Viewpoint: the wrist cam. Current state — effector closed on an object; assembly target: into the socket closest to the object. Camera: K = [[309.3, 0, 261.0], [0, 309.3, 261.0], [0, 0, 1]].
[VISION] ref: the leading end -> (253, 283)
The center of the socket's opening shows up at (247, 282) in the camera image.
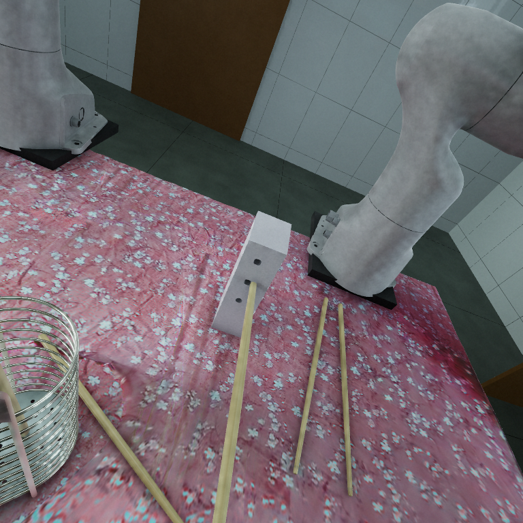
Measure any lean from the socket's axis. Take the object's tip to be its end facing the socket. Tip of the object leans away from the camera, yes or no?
Yes
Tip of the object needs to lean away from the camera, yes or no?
No
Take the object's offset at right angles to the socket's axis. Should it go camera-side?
No.
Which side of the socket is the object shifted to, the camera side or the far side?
The camera side, 3 mm.
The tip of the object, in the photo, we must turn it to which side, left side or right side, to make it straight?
right
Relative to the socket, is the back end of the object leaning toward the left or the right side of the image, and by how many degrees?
Toward the right side, 3 degrees
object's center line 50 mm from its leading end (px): (249, 309)
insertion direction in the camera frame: [0.15, -0.62, 0.77]
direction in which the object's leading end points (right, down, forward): [0.05, -0.41, 0.91]
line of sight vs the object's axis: 29°
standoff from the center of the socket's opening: 3 mm
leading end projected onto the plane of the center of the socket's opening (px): (253, 281)
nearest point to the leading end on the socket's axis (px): (247, 284)
